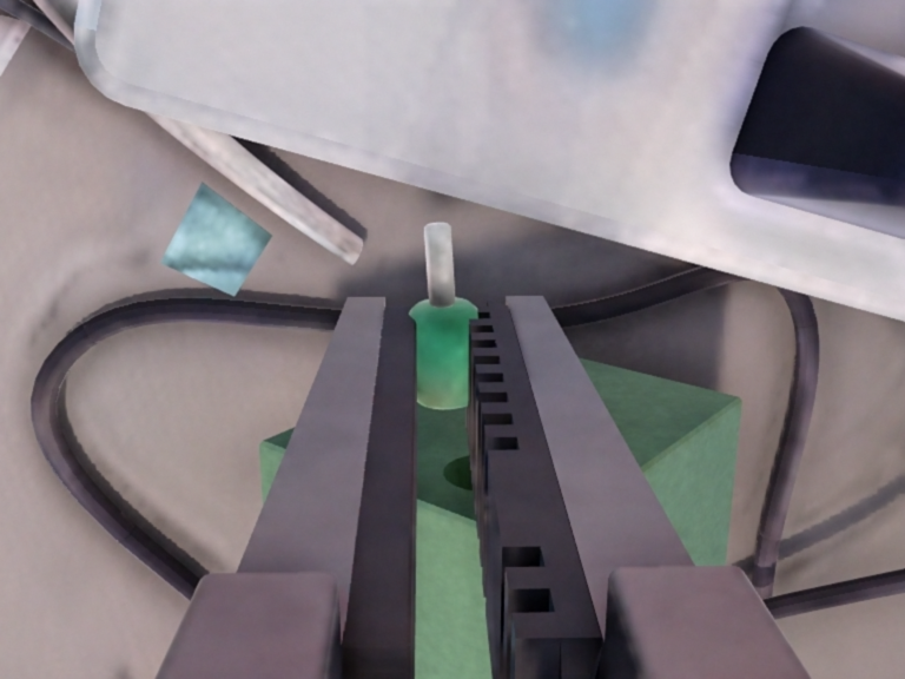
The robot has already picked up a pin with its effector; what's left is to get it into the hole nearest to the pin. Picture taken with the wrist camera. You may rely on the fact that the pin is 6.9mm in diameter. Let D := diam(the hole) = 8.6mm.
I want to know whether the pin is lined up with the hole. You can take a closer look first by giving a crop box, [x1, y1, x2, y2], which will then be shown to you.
[190, 130, 700, 640]
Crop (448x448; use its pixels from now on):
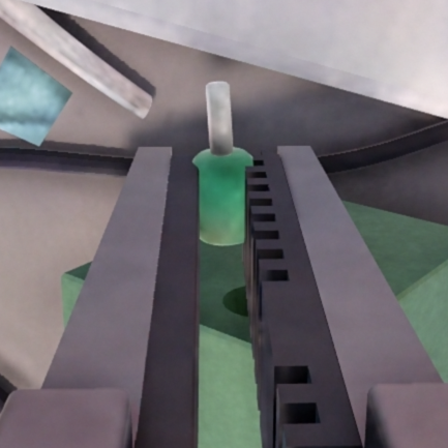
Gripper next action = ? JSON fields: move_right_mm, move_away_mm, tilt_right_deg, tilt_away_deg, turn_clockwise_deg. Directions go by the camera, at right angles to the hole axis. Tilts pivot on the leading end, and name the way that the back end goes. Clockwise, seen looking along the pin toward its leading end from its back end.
{"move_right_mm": 3.7, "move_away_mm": 4.6, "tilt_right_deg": 4, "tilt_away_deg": 0, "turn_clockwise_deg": 0}
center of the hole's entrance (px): [259, 300]
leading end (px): [227, 235]
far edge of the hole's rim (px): [259, 284]
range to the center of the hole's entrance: 10.4 cm
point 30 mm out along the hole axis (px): [263, 41]
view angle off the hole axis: 64.0 degrees
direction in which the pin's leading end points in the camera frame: [0.06, 0.95, 0.32]
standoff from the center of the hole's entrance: 9.9 mm
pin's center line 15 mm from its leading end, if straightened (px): [227, 98]
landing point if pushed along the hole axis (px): [227, 318]
